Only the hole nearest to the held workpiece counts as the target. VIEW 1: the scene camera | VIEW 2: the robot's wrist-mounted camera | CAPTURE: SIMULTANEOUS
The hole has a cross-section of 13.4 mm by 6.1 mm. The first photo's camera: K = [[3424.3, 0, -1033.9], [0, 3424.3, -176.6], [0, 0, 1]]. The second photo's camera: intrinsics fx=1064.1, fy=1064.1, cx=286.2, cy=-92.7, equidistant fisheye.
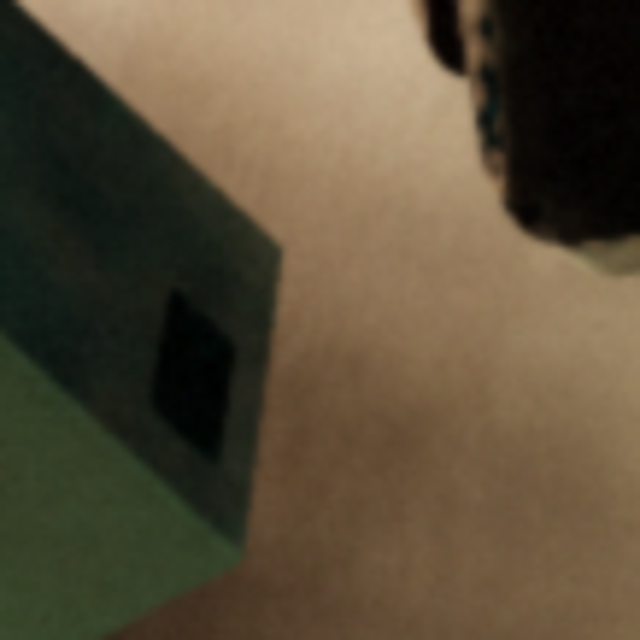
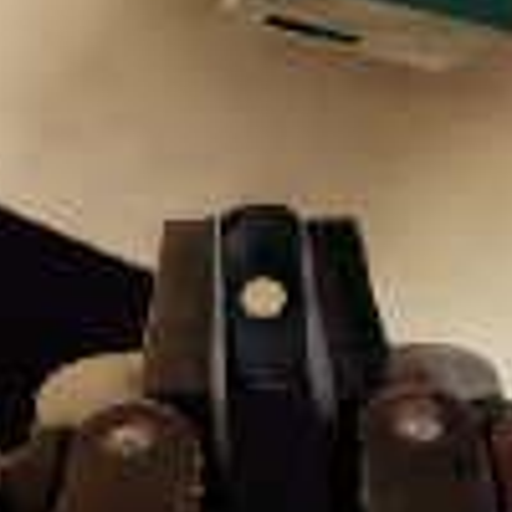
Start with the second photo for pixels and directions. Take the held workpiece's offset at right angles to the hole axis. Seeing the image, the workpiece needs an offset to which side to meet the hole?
The right
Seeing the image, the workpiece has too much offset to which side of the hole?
The left
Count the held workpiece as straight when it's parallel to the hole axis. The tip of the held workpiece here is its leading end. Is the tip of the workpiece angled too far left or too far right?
Too far left
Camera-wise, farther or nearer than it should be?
Farther
